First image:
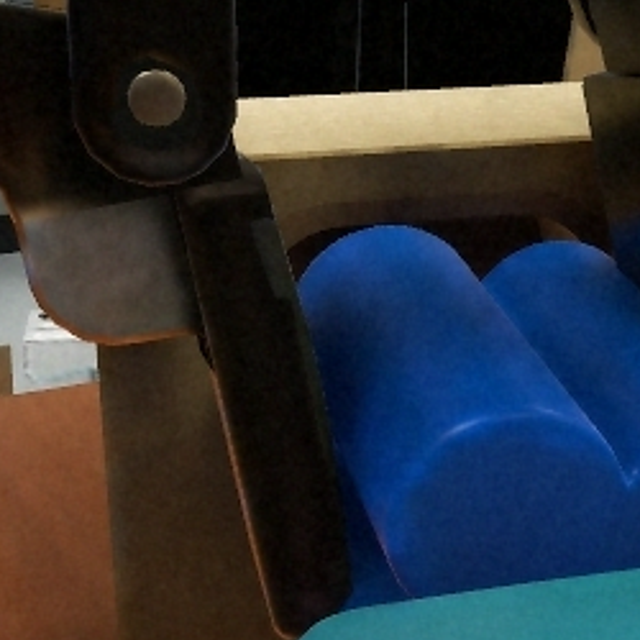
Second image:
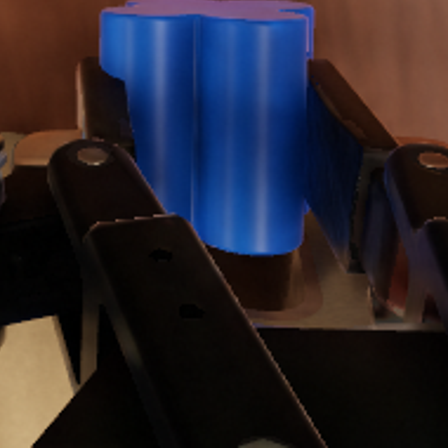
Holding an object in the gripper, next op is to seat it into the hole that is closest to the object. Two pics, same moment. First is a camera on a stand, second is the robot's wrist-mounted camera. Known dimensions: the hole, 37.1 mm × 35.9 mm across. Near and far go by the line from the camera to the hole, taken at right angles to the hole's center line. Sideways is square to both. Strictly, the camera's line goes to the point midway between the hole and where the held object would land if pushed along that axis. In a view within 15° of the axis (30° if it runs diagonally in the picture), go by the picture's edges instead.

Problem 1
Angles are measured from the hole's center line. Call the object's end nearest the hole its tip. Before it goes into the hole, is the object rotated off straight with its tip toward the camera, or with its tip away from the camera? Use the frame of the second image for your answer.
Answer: It's rotated with its tip toward the camera.
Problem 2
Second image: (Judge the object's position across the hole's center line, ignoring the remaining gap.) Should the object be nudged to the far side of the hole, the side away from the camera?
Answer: Yes
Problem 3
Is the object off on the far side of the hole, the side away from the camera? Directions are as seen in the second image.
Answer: No
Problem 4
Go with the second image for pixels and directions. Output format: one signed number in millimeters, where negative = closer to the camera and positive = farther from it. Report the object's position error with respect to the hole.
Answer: -2
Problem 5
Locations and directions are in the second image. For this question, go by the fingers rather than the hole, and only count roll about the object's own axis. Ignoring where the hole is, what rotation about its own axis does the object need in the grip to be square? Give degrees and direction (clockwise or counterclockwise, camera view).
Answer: 19° counterclockwise
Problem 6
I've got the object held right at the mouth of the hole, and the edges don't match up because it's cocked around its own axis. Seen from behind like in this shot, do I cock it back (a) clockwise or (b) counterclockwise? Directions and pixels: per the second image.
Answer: b
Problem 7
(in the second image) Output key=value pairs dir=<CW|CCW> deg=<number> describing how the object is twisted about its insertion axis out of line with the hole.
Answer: dir=CW deg=11
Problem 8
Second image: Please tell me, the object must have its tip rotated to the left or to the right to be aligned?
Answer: To the left.
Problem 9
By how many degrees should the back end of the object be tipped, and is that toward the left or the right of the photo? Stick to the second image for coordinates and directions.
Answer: 5°, toward the right.
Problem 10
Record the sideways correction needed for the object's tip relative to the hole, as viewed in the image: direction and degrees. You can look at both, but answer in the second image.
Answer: Left, 5°
